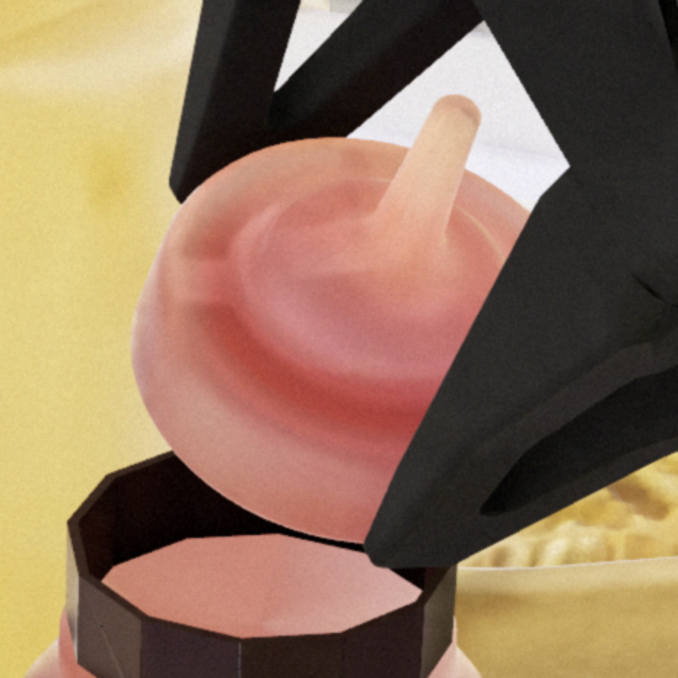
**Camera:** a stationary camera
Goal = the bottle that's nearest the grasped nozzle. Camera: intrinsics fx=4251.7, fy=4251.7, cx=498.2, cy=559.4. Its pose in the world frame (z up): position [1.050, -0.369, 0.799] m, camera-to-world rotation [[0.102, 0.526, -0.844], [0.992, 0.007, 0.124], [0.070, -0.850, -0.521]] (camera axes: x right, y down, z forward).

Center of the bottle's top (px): [260, 537]
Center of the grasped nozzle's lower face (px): [348, 375]
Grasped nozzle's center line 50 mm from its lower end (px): [454, 127]
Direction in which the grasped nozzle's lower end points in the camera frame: [-0.28, 0.55, 0.79]
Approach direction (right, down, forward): [-0.07, 0.85, 0.52]
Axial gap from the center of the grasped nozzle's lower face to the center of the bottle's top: 21 mm
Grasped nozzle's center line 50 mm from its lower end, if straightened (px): [369, 14]
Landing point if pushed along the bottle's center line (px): [339, 520]
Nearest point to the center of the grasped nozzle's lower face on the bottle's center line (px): [267, 392]
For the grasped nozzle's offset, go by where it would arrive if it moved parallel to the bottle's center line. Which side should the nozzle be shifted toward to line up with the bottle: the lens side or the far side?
the lens side
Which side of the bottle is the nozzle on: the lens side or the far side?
the far side
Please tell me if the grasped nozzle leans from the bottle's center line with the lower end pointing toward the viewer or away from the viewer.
Away
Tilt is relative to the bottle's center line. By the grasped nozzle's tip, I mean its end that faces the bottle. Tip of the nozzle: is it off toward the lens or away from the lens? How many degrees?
Away from the lens, 23°
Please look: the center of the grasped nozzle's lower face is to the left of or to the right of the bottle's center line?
Right
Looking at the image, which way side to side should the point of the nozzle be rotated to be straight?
Right
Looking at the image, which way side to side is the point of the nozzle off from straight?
Left
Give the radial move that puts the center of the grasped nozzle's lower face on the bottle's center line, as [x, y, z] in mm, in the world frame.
[4.5, -10.4, 0.0]
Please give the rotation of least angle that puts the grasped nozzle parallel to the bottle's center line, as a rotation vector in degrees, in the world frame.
[10, -24, 0]
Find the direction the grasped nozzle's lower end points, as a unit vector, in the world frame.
[-0.40, -0.18, -0.90]
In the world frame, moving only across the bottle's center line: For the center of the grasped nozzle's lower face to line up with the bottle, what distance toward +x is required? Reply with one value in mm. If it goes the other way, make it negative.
4
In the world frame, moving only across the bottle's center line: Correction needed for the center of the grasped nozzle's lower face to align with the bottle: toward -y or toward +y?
-y
